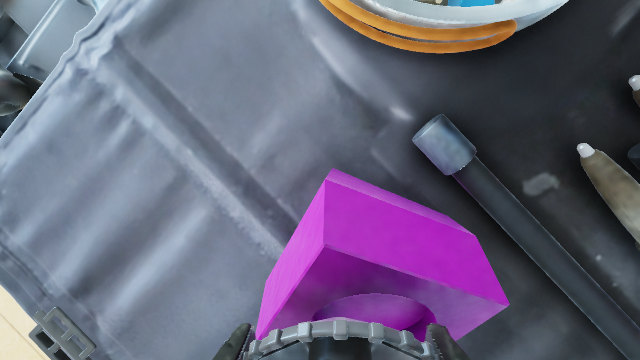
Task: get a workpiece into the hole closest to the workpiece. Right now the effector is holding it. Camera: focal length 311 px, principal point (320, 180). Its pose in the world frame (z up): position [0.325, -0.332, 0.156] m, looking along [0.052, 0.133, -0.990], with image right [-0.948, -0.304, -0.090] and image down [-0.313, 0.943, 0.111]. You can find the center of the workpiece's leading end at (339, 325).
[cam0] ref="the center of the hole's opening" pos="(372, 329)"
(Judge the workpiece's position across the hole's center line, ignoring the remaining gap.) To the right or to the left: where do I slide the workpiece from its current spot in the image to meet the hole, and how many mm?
To the right, 10.5 mm

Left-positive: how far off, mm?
10.5 mm

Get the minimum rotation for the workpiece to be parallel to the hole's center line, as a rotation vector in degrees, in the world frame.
[2, 1, 0]

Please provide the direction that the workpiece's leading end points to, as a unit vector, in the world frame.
[0.21, -0.50, -0.84]

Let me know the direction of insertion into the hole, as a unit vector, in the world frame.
[0.20, -0.47, -0.86]

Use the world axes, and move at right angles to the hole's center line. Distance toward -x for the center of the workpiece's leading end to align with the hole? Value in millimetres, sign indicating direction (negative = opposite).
14.5

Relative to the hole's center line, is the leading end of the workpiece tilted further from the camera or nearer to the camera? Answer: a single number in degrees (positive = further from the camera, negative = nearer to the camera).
-2.2

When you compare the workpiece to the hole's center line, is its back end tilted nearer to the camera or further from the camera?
Further

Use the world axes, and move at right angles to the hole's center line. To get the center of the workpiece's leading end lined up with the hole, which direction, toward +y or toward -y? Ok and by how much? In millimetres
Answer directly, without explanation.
+y, 7.9 mm

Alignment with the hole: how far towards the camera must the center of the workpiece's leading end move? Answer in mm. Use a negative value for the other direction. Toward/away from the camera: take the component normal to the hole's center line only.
-14.8

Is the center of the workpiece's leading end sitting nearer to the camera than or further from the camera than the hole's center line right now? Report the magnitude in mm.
Nearer, 14.8 mm

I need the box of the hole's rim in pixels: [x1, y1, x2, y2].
[309, 293, 437, 358]

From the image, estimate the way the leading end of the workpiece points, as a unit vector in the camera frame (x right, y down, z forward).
[0.03, -0.63, 0.78]

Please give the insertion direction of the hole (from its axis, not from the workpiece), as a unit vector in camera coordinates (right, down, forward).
[0.03, -0.60, 0.80]

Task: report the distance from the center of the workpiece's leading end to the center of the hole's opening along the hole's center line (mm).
6.2 mm

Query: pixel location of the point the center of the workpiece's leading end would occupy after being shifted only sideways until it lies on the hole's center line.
(374, 348)

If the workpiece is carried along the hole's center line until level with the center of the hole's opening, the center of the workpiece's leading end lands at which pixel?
(339, 307)

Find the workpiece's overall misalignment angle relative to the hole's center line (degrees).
2.2°
